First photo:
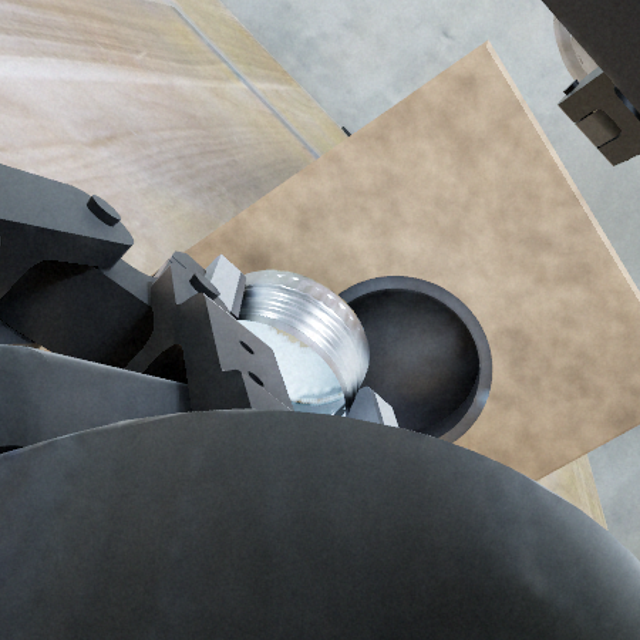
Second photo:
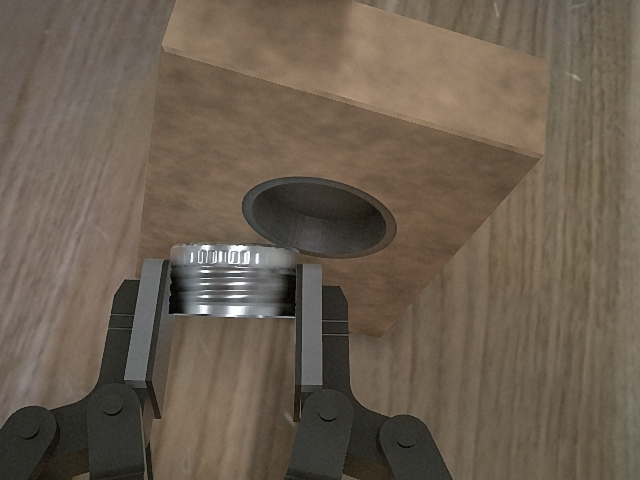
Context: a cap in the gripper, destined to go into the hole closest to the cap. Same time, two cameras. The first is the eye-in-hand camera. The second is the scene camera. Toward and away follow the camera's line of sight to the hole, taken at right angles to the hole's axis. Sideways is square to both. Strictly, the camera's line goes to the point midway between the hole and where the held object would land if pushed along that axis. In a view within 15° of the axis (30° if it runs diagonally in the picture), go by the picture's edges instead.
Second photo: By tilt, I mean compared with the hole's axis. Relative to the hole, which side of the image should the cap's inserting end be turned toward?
Right
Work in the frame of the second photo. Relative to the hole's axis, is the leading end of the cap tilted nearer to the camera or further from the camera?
nearer
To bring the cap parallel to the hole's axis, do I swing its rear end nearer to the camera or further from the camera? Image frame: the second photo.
nearer
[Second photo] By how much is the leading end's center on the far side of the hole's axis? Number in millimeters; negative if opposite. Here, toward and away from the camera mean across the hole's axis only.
11.6
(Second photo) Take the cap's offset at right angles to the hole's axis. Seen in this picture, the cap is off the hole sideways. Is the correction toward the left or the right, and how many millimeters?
Toward the right, 20.4 mm
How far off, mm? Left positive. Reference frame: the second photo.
20.4 mm
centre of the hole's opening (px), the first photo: (396, 370)
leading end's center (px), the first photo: (290, 338)
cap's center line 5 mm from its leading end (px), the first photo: (283, 352)
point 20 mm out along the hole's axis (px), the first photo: (388, 398)
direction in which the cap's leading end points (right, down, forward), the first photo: [0.26, -0.63, 0.73]
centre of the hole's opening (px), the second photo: (318, 220)
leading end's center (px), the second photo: (235, 248)
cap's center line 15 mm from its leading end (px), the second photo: (233, 303)
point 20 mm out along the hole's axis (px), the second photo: (306, 287)
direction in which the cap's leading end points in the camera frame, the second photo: [0.02, -0.99, 0.11]
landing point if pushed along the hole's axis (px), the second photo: (241, 225)
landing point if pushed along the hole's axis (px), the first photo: (297, 330)
